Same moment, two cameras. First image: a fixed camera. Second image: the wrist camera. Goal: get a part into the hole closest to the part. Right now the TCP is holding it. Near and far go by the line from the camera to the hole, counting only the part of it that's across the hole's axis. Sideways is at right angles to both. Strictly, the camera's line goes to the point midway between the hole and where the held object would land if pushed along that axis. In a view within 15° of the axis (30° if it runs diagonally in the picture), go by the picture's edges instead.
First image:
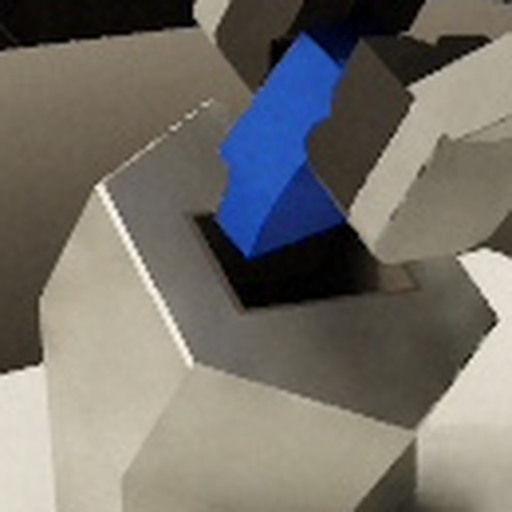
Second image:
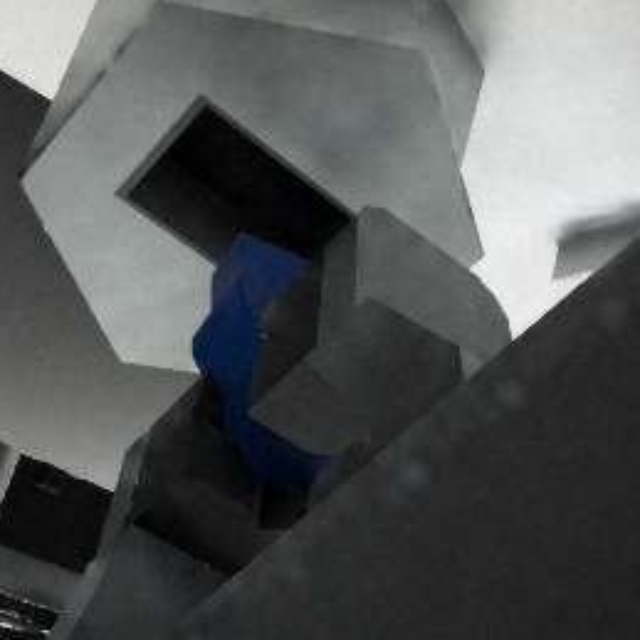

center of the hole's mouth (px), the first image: (305, 251)
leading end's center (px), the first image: (291, 215)
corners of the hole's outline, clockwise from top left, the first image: (191, 215), (359, 200), (414, 287), (244, 309)
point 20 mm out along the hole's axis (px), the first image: (380, 136)
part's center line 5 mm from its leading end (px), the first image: (304, 184)
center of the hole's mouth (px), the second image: (257, 220)
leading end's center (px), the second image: (300, 285)
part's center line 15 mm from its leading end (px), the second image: (309, 383)
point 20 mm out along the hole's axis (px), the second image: (251, 321)
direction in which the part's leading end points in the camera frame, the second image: [-0.07, -0.66, 0.75]
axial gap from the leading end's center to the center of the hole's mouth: 7.6 mm
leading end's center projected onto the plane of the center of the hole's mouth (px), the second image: (300, 249)
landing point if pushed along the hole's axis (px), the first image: (264, 258)
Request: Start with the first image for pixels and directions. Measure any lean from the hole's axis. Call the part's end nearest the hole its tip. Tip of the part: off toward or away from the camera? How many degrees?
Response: Away, 3.5°
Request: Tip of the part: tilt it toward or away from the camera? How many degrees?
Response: Toward, 3.5°
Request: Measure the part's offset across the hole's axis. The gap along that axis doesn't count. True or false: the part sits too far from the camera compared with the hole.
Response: False
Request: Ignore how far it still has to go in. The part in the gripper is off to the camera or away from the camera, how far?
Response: To the camera, 5.0 mm.
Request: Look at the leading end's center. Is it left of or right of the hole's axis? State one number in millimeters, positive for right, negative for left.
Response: -3.7
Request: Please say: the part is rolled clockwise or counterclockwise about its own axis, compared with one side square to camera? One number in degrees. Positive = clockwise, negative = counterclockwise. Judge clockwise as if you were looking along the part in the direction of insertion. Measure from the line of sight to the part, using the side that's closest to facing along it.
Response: 34.7
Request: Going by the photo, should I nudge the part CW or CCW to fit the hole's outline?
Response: Nudge it 10.0° CW.
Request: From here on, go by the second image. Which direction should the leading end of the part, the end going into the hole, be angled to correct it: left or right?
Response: right
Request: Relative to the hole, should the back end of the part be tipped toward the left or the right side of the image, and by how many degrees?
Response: Toward the left side, 3.4 degrees
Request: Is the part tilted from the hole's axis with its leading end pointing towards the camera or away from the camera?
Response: towards
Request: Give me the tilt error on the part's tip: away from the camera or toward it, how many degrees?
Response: Toward the camera, 6.6°
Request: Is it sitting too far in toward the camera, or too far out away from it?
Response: Too far out away from it
